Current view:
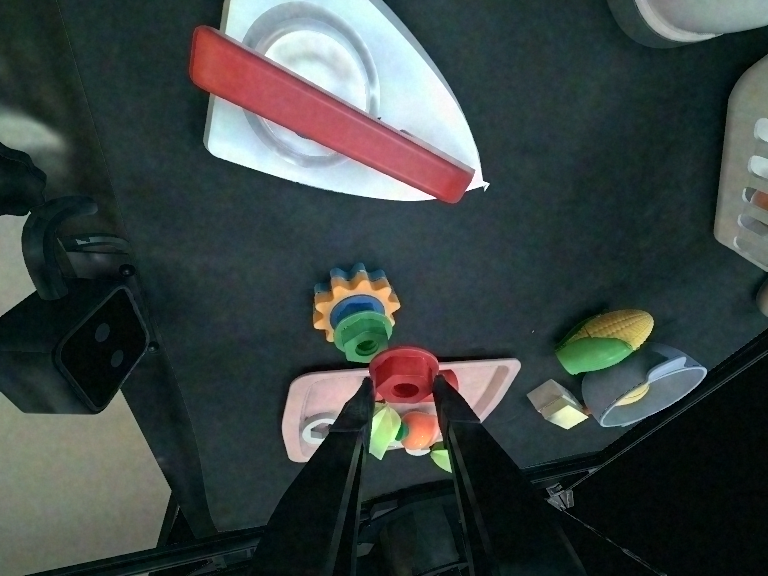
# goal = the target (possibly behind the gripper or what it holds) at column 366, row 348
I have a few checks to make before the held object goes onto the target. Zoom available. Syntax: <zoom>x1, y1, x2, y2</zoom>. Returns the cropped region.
<zoom>300, 230, 480, 410</zoom>
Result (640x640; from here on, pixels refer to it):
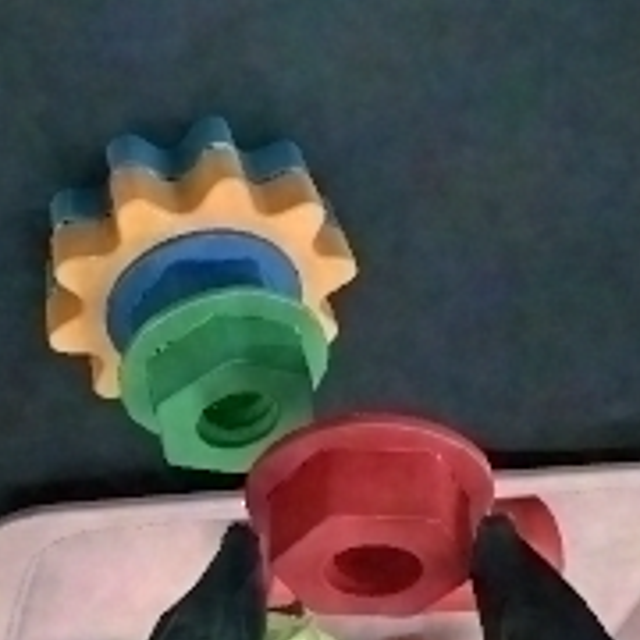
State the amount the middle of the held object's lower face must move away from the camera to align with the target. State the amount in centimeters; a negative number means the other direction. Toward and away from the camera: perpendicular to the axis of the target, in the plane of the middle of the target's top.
0.22
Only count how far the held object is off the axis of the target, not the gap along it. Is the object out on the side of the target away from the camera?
No
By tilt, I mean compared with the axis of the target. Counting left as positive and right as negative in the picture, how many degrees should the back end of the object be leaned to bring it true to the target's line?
-14°
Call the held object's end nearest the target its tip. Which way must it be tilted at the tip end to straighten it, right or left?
left
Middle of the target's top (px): (237, 422)
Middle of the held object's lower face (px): (368, 488)
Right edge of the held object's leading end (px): (492, 475)
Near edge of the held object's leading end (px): (350, 412)
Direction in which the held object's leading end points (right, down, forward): [0.00, -0.66, 0.75]
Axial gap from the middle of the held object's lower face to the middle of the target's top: 1.98 cm
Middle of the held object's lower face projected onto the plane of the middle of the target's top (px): (331, 383)
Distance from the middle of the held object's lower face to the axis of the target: 1.56 cm
